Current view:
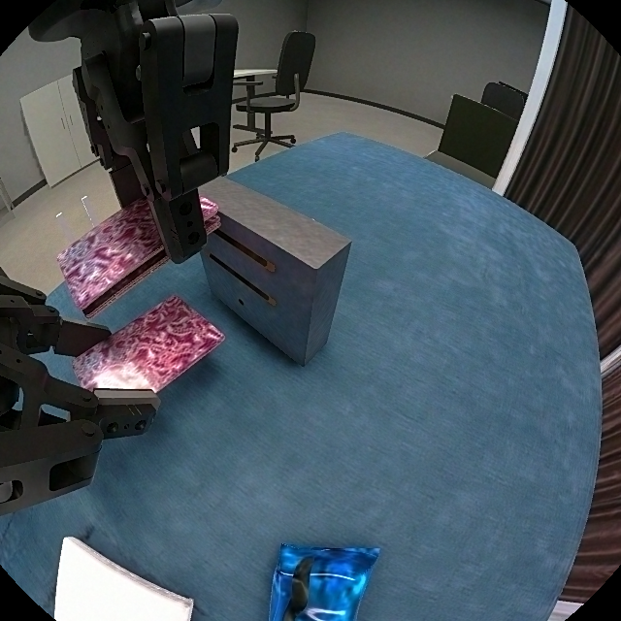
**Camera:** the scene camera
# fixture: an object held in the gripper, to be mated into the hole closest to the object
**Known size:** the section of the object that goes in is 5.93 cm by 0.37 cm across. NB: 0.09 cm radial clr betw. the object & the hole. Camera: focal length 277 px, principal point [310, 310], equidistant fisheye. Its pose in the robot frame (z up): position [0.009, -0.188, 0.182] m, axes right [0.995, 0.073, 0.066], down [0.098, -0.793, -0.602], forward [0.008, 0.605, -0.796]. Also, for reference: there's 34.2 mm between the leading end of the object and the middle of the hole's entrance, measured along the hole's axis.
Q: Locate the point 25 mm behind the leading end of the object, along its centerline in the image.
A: [166, 335]

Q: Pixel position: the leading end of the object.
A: [198, 314]

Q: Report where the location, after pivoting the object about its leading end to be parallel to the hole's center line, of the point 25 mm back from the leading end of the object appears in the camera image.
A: [167, 338]

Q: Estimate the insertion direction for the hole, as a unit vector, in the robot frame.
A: [0.57, 0.82, 0.00]

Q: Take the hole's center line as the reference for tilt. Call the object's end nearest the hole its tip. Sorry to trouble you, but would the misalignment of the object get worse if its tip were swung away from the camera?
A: Yes

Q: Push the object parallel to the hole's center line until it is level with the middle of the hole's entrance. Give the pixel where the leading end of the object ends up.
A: [237, 284]

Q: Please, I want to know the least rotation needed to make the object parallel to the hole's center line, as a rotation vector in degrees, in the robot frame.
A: [8, -5, -1]

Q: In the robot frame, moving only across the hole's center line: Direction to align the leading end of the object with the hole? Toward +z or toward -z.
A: +z

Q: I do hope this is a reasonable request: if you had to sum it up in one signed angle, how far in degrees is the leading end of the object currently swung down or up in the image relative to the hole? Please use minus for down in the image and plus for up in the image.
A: -5°

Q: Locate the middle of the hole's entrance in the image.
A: [236, 274]

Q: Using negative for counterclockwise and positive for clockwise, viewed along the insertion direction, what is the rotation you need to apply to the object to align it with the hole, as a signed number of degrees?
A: +5°

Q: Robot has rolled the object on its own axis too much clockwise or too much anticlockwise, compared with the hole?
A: anticlockwise

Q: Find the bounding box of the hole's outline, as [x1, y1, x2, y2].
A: [209, 253, 268, 300]

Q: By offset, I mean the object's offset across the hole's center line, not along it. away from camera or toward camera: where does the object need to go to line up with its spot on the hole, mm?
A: toward camera, 8.2 mm

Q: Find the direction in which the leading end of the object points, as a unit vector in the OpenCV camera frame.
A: [0.60, -0.49, 0.63]
